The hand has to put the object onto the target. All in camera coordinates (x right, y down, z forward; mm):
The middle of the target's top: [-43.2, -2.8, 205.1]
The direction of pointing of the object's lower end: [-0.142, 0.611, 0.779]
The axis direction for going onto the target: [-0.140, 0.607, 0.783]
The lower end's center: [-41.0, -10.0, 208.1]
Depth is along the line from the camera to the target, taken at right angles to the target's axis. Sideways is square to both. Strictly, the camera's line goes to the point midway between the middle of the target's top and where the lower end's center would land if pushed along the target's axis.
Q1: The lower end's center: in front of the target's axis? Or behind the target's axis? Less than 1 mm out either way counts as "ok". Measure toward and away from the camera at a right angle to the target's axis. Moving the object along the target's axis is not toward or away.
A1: Behind

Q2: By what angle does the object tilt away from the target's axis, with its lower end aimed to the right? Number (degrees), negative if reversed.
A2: 0

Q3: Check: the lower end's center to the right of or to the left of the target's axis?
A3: Right

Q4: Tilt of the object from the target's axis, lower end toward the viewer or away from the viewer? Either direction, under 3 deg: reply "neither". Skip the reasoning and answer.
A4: neither
